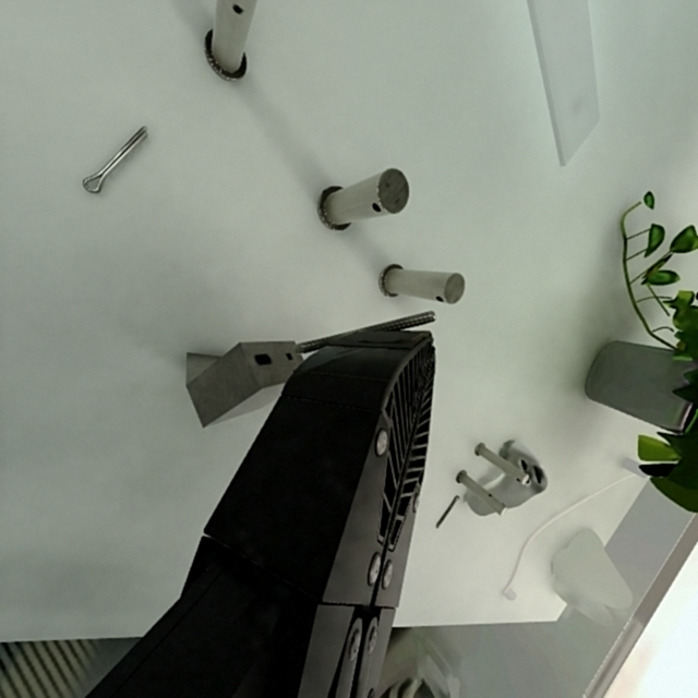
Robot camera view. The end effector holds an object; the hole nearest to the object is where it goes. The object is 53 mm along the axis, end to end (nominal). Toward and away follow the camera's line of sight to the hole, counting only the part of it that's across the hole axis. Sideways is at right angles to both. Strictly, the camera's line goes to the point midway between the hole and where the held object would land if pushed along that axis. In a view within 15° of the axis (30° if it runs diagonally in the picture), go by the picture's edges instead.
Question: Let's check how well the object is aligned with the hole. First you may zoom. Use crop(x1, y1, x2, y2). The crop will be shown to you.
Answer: crop(240, 300, 350, 410)
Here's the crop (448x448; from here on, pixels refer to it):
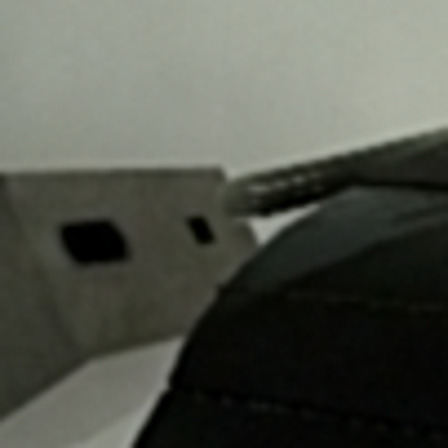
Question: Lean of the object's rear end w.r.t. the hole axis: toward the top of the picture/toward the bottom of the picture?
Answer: down
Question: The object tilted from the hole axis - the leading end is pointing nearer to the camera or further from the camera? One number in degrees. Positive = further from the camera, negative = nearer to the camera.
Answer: -3
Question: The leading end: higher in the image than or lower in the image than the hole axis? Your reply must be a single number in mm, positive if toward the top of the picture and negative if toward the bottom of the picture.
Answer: -4
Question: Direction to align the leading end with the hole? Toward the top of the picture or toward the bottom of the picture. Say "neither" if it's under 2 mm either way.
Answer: up
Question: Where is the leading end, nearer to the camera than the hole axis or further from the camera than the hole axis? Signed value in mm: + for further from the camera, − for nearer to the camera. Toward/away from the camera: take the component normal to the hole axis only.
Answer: -4
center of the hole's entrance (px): (94, 242)
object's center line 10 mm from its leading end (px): (317, 182)
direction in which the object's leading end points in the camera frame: [-0.94, 0.22, 0.26]
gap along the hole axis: 17 mm
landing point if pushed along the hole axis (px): (100, 290)
